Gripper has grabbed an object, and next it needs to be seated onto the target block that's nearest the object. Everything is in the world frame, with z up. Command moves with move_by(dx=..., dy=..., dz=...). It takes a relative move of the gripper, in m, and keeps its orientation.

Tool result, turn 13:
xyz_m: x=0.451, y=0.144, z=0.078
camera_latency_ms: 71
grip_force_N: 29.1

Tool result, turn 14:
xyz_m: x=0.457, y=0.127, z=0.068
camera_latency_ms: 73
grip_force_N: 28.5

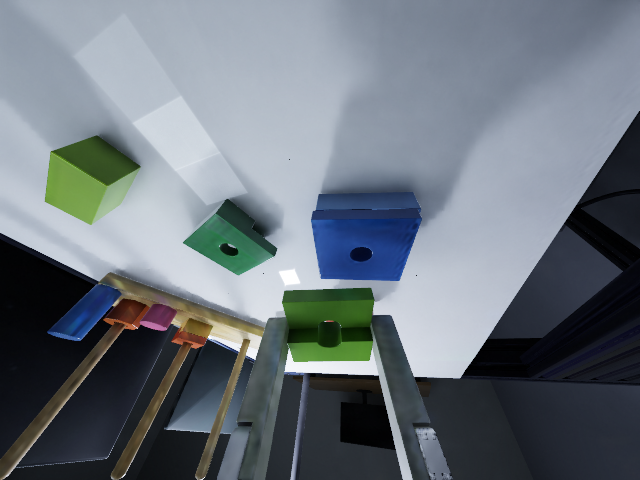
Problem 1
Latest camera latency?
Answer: 73 ms
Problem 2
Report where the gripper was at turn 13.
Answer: x=0.451, y=0.144, z=0.078
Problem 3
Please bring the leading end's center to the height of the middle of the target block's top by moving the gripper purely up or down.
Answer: move_by(dx=0.000, dy=0.000, dz=-0.034)
